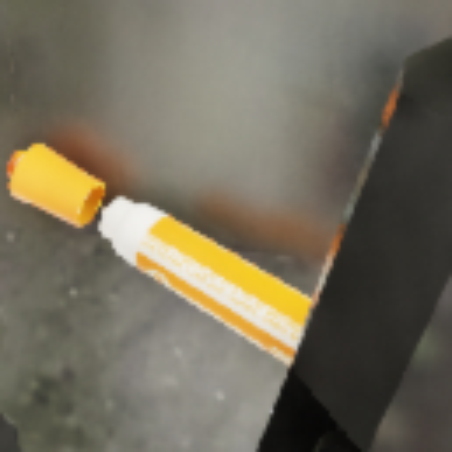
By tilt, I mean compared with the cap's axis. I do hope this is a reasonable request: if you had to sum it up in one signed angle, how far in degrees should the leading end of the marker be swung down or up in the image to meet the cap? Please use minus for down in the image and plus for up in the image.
-2°
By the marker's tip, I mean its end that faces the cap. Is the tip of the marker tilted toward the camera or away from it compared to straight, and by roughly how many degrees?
Away from the camera, 12°
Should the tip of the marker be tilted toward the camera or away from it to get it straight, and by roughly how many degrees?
Toward the camera, 12°
